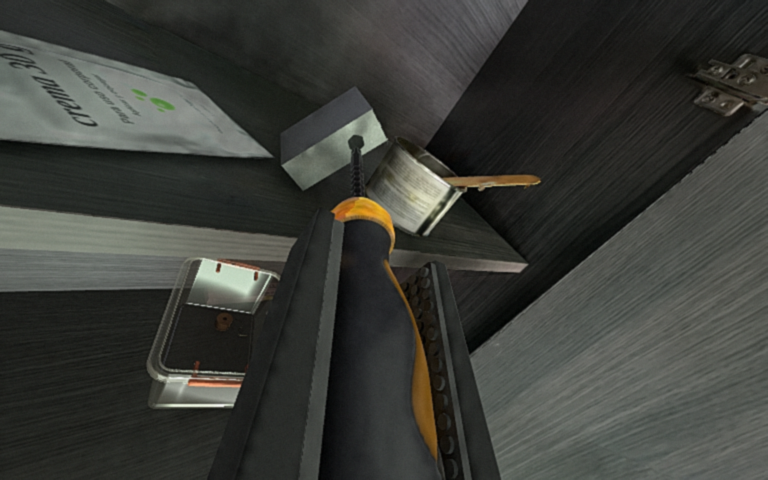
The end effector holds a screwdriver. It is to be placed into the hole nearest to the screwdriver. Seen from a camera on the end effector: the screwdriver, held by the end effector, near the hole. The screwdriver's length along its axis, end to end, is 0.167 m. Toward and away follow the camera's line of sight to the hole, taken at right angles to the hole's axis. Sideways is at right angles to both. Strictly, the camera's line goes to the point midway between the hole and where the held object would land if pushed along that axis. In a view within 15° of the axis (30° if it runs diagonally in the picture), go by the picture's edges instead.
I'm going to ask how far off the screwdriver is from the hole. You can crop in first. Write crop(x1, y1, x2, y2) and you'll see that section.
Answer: crop(300, 100, 400, 200)
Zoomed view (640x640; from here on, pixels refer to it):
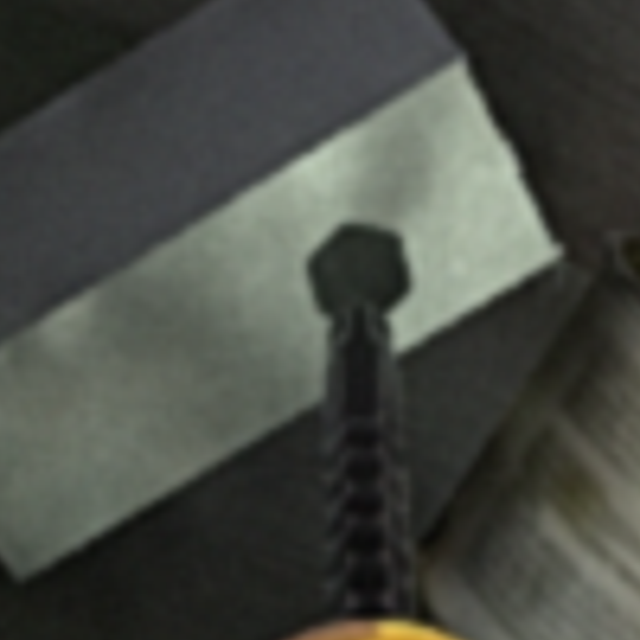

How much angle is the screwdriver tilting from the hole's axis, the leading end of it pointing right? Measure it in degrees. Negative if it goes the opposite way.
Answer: 10

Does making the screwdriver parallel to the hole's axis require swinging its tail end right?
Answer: Yes

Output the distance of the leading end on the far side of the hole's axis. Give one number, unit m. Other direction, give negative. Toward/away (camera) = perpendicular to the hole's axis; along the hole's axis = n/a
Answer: 0.0003
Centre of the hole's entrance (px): (359, 275)
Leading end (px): (359, 304)
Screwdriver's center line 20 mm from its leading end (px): (363, 412)
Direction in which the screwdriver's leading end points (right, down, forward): [-0.08, -0.66, 0.74]
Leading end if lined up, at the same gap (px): (369, 295)
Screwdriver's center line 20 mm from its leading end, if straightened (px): (407, 406)
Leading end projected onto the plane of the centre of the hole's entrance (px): (349, 284)
